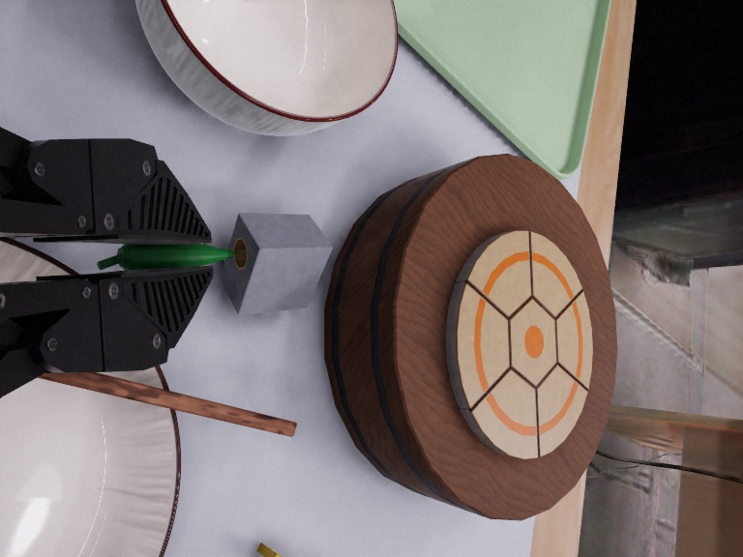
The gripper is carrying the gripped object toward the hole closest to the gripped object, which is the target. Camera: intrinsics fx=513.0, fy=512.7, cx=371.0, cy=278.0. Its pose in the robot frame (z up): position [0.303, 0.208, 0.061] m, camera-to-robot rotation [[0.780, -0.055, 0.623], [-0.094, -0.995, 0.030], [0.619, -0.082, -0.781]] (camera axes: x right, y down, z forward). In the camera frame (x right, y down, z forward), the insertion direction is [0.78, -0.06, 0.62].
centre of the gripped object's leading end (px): [233, 253]
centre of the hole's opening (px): [240, 253]
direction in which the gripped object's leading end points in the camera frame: [0.68, -0.06, 0.73]
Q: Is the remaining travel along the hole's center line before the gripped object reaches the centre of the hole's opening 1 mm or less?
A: no
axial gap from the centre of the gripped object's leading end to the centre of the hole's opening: 3.6 mm
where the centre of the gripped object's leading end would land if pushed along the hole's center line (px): [240, 253]
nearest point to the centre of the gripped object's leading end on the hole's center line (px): [232, 253]
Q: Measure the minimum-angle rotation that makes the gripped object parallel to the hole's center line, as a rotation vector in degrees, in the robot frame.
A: [0, -8, -1]
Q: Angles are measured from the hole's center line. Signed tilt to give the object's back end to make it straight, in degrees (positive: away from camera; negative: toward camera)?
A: +8°
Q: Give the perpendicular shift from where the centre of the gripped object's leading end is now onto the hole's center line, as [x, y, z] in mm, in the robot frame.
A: [0.0, 0.1, -0.6]
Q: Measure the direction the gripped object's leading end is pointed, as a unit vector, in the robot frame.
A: [0.99, 0.02, -0.15]
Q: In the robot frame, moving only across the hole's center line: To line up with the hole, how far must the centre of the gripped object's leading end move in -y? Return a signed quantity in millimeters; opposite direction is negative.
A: -0.1
